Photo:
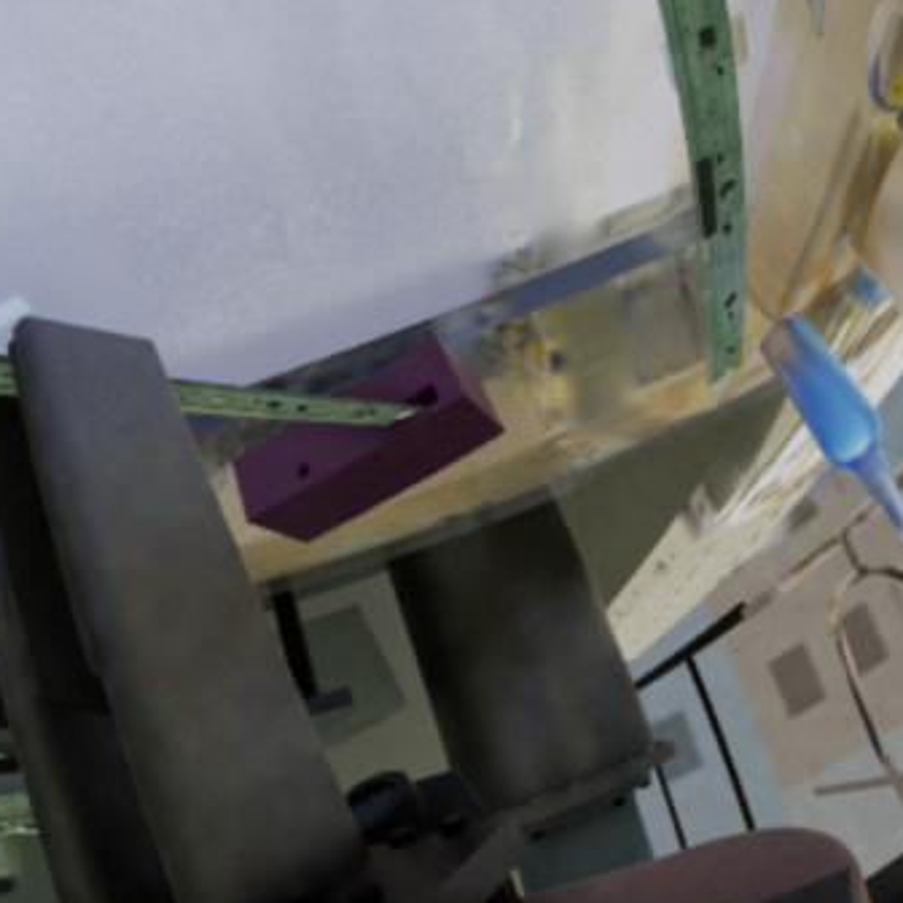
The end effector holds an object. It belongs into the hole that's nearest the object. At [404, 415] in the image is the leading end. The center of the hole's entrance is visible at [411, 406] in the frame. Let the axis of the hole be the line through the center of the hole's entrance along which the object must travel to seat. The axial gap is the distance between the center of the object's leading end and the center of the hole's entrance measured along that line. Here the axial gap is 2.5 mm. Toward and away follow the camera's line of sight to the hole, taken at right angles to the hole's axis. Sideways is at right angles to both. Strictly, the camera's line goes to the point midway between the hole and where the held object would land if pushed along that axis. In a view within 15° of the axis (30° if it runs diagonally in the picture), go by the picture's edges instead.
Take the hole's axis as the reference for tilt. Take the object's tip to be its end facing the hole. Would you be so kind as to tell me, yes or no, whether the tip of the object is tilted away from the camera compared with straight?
Yes
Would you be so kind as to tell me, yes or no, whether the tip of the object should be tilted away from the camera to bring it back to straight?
No
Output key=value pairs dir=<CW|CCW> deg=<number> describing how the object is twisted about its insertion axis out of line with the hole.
dir=CW deg=11
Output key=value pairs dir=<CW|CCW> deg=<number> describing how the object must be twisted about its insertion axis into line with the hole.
dir=CCW deg=11
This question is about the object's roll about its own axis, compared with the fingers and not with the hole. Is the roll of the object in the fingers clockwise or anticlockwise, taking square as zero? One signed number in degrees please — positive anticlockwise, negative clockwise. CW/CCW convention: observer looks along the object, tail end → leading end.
-10
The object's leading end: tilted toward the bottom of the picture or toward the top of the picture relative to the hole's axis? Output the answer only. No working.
up
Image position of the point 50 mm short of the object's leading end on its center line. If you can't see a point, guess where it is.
[301, 407]
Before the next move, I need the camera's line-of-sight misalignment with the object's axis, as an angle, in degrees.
28 degrees
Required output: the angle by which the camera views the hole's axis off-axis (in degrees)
33 degrees
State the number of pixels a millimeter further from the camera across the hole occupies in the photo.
2.9
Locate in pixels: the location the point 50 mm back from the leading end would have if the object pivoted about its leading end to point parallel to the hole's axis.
[309, 347]
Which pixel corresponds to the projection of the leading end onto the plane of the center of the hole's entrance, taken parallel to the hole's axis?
[408, 418]
